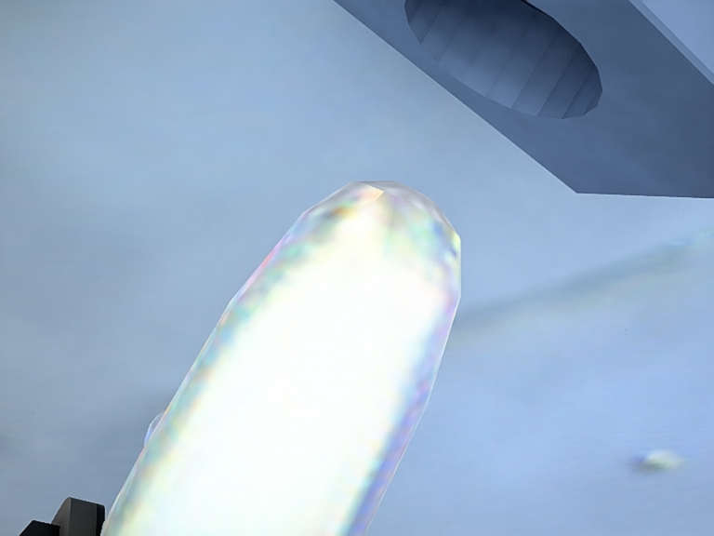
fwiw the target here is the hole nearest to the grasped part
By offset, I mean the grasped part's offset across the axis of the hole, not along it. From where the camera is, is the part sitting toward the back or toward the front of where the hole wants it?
back

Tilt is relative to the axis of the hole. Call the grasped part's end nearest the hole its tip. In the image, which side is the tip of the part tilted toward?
Left

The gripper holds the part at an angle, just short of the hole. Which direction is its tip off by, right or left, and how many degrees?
Left, 3 degrees

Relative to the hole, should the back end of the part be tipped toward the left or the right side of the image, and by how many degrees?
Toward the left side, 3 degrees
